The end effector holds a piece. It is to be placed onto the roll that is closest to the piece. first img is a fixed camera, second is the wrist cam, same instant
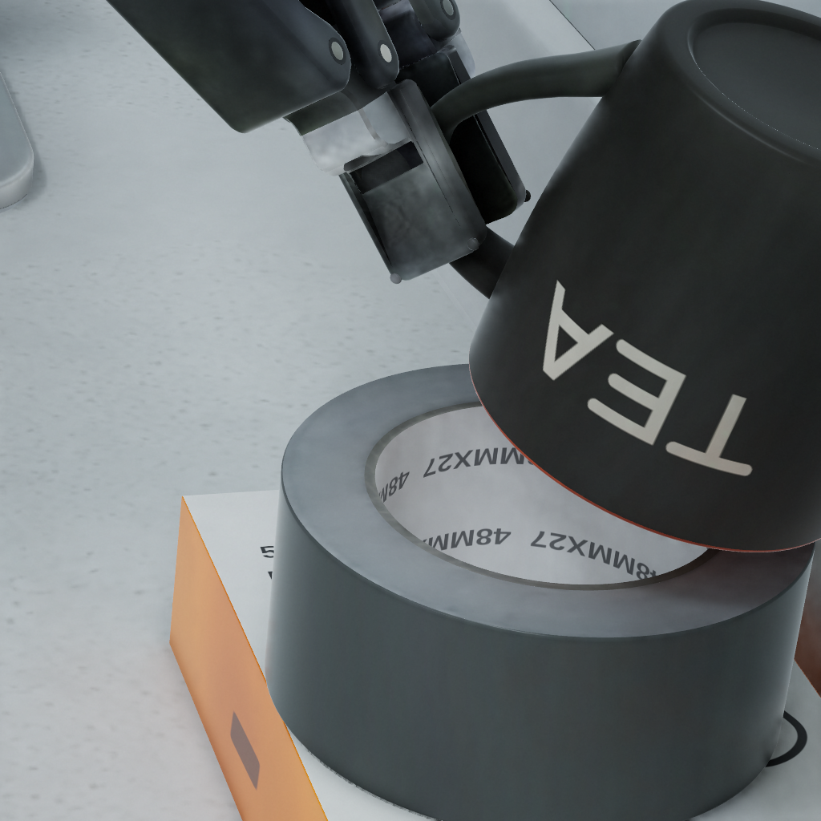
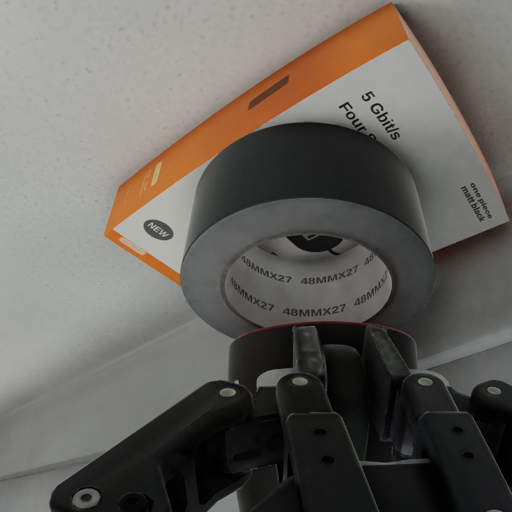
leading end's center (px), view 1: [659, 422]
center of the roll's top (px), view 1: [549, 489]
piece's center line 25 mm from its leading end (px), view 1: [704, 329]
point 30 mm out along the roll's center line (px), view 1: [567, 367]
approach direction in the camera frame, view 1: [-0.10, 0.87, 0.48]
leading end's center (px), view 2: [322, 349]
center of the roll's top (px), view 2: [308, 291]
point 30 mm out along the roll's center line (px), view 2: [309, 348]
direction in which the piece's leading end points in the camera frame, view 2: [0.02, -0.96, 0.29]
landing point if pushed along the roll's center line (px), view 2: [321, 315]
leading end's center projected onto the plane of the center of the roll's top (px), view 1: [647, 498]
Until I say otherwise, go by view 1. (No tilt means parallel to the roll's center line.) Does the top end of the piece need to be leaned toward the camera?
No
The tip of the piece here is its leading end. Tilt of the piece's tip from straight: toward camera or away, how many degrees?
Away, 3°
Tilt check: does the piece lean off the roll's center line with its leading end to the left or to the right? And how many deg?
14 degrees left
